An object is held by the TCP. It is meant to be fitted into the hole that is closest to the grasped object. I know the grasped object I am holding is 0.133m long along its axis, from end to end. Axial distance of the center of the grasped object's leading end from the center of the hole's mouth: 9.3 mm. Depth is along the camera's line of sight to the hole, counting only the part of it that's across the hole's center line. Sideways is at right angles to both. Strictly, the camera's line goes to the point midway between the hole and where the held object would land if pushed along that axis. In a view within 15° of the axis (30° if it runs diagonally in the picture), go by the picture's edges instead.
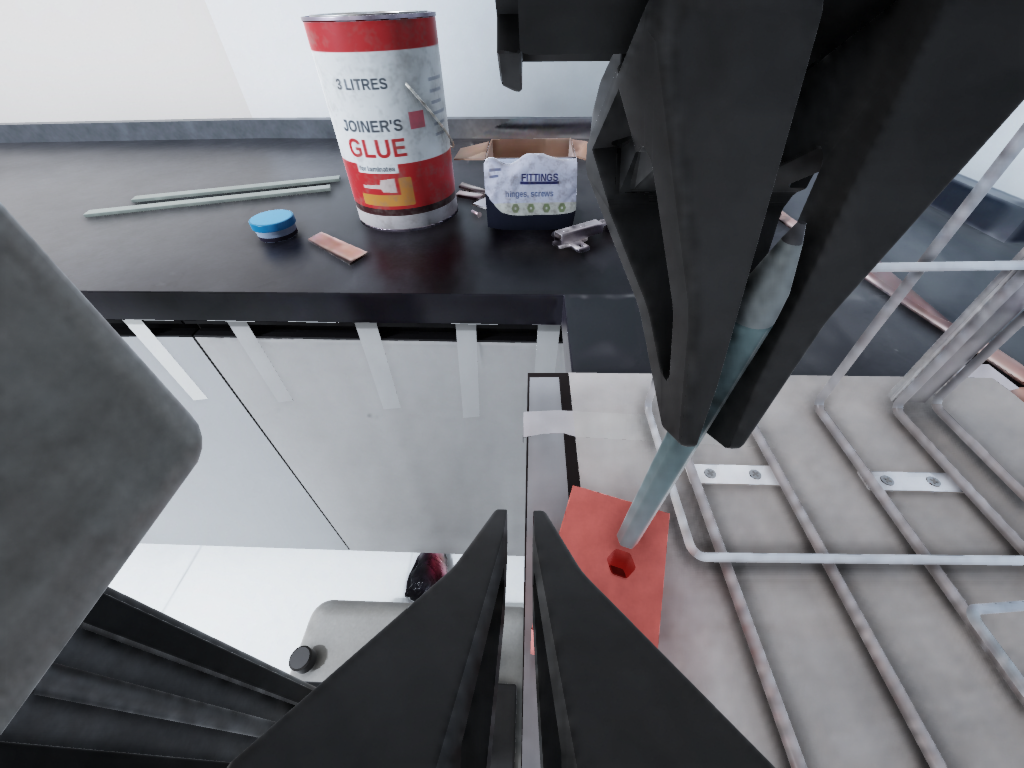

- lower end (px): [627, 538]
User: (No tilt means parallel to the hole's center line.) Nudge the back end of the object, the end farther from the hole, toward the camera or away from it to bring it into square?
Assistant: Away from it
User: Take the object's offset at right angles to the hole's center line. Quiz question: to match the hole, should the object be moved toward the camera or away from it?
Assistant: Toward it
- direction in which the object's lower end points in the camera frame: [0.01, 0.66, 0.75]
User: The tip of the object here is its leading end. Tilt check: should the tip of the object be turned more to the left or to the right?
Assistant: right
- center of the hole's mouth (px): [621, 563]
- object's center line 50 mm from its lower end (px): [660, 479]
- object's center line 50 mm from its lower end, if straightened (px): [655, 469]
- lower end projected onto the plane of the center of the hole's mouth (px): [623, 548]
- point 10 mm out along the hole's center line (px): [625, 553]
